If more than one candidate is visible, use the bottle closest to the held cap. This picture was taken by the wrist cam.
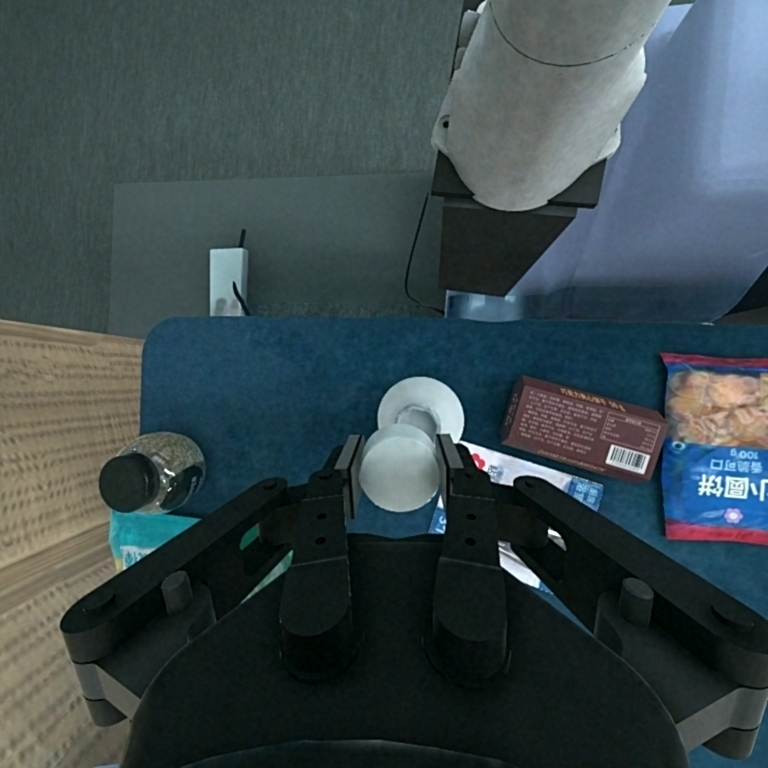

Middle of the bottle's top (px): (416, 429)
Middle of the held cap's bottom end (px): (399, 459)
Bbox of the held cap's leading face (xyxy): [362, 423, 436, 493]
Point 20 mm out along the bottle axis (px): (414, 435)
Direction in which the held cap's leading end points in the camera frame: [0.05, -0.19, 0.98]

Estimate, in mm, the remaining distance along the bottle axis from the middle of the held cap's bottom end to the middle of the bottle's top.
Can't tell exactly when looking along the axis: about 47 to 69 mm. A side view would help.
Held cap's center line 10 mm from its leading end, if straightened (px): (397, 464)
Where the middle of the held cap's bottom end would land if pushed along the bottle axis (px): (407, 438)
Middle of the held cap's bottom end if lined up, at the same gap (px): (410, 446)

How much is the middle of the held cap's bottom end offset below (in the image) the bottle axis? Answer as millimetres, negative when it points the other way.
6

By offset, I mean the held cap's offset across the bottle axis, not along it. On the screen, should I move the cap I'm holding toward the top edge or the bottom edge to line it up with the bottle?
top

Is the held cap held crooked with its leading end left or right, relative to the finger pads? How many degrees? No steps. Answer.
1° left

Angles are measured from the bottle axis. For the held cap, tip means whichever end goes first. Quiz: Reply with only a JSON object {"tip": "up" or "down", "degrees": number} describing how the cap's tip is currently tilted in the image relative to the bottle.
{"tip": "up", "degrees": 10}

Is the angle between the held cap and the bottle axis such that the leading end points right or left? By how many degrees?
6° left

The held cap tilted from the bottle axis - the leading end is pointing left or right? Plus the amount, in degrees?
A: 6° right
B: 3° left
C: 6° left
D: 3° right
C
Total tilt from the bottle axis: 11°
